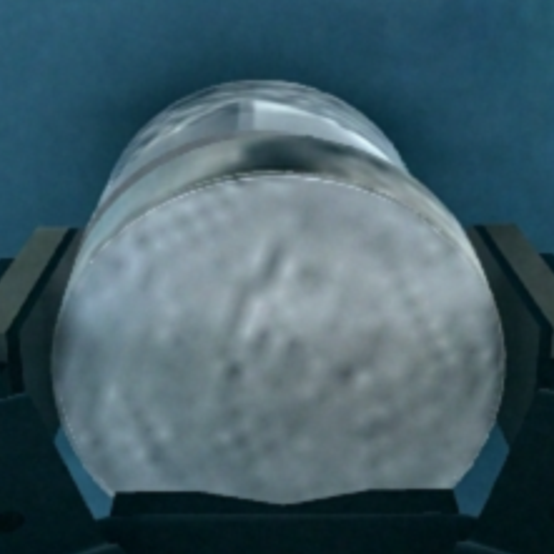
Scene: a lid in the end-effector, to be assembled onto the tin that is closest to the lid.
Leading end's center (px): (277, 335)
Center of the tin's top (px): (260, 317)
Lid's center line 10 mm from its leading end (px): (278, 373)
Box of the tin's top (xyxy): [69, 131, 454, 482]
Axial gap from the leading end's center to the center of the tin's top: 5.8 mm
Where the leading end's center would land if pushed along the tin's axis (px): (276, 318)
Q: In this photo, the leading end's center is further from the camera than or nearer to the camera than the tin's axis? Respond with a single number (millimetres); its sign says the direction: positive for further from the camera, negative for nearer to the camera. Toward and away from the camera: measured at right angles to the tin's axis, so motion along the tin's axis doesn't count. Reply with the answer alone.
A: 0.2
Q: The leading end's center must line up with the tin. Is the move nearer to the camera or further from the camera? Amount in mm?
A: Nearer, 0.2 mm
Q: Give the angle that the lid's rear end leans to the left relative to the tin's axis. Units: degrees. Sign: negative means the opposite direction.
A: 0
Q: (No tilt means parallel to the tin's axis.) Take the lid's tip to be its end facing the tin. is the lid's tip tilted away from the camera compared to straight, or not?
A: no
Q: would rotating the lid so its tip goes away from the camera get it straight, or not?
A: yes
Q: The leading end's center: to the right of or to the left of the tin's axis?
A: Right
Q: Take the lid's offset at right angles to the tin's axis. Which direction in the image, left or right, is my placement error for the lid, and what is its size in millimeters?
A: Right, 2.3 mm
